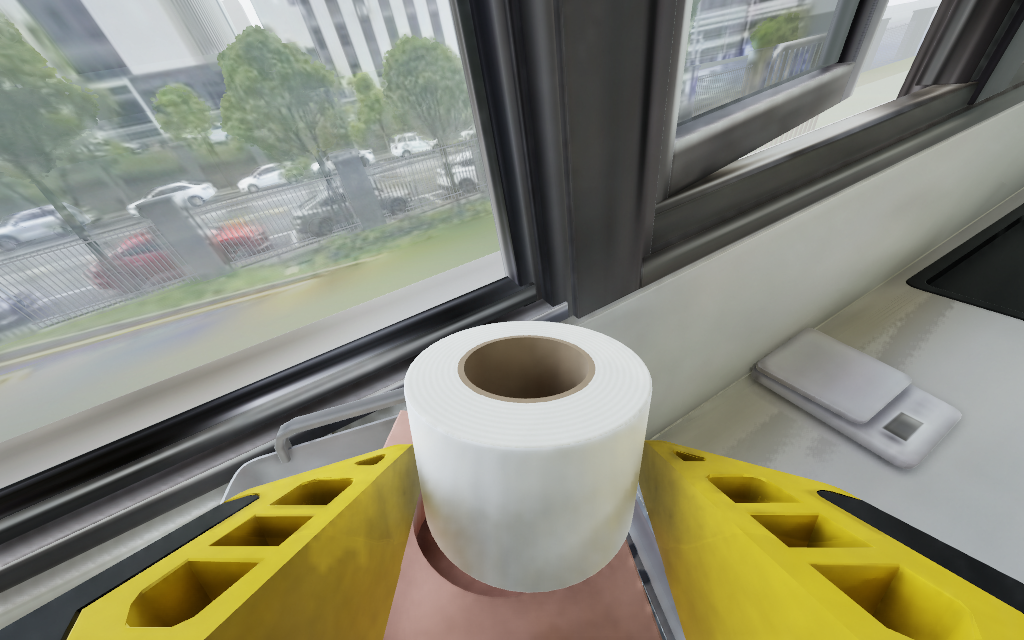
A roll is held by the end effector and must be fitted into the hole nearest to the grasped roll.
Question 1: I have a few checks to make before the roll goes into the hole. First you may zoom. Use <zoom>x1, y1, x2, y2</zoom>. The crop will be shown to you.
<zoom>290, 150, 780, 640</zoom>
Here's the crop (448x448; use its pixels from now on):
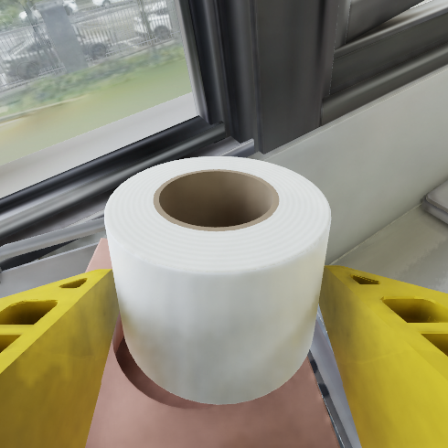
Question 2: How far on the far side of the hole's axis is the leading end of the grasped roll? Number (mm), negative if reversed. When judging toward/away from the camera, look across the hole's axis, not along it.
-13.3
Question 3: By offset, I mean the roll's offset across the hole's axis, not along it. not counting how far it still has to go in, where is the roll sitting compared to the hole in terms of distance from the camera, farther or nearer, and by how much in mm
nearer, 13.3 mm
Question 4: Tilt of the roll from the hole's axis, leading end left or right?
right
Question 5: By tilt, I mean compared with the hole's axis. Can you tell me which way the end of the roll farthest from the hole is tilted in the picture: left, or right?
Left
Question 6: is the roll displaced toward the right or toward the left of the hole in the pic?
toward the right
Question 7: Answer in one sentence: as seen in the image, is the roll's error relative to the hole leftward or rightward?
Its error is rightward.
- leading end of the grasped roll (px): (216, 300)
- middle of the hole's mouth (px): (190, 320)
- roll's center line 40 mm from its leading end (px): (215, 200)
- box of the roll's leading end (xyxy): [122, 242, 314, 406]
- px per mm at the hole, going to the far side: 2.1
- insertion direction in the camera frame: [-0.10, 0.93, 0.37]
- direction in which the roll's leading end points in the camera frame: [0.03, 0.93, 0.36]
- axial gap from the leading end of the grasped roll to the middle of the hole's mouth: 28.1 mm
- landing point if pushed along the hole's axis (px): (208, 354)
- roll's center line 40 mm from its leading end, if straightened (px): (232, 201)
